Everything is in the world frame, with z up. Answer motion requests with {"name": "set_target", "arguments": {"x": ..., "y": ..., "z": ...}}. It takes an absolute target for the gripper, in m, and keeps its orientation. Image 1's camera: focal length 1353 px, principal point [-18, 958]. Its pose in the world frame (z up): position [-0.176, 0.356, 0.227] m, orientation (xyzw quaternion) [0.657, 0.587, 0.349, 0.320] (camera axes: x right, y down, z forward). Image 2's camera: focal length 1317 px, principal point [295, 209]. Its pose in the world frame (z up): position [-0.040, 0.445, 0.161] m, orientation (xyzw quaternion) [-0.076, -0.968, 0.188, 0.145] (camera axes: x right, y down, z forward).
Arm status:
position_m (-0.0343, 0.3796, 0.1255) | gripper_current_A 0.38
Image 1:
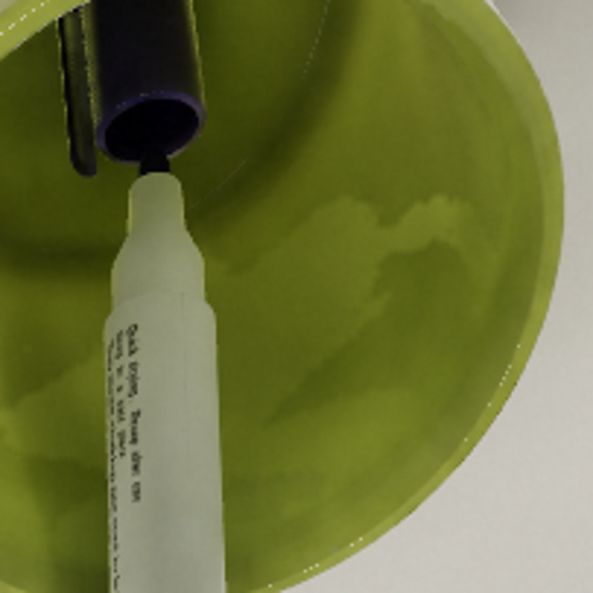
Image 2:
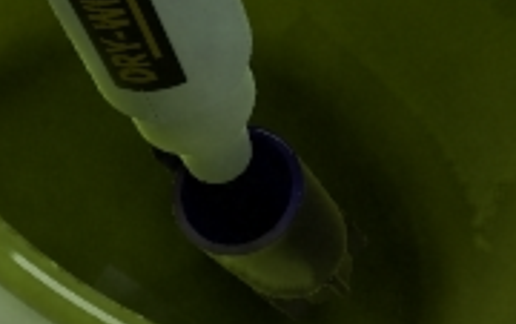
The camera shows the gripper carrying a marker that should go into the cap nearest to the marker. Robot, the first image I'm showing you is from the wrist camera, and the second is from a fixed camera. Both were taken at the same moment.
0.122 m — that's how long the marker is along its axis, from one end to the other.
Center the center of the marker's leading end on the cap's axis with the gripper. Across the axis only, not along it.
{"name": "set_target", "arguments": {"x": -0.0341, "y": 0.3795, "z": 0.1254}}
